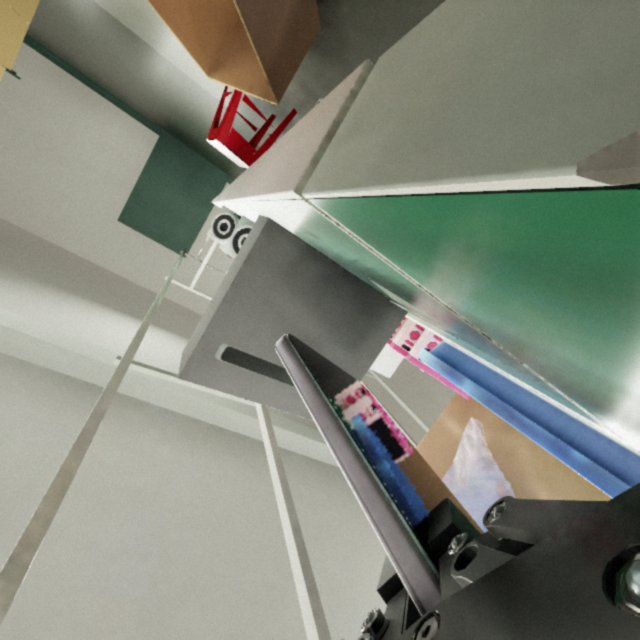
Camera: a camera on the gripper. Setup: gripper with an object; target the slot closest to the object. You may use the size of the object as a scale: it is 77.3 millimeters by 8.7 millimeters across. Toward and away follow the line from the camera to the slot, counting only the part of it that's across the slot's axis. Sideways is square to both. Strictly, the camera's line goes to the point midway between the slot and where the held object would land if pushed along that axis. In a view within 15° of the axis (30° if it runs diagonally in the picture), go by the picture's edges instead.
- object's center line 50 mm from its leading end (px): (375, 438)
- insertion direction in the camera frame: [-0.34, -0.36, 0.87]
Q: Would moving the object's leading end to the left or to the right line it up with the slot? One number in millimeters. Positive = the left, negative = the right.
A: 24.9
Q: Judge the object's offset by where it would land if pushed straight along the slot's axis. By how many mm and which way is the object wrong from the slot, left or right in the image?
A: 24.9 mm right
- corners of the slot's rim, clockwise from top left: (227, 345), (329, 385), (322, 396), (219, 359)
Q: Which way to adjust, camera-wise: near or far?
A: Far.
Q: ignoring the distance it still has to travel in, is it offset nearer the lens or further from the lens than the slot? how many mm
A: nearer the lens, 12.4 mm
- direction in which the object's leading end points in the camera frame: [-0.43, -0.50, 0.75]
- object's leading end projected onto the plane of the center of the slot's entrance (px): (306, 340)
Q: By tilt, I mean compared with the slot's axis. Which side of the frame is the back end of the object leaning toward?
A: Right
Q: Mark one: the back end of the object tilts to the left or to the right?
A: right
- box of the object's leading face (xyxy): [277, 332, 356, 388]
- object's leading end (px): (322, 364)
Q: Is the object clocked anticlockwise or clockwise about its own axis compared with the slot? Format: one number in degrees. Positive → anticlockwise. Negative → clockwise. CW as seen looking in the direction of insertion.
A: -11
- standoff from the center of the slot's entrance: 30.8 mm
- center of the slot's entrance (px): (279, 373)
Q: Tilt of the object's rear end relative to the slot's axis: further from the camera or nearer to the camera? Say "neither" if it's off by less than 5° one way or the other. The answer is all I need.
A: further
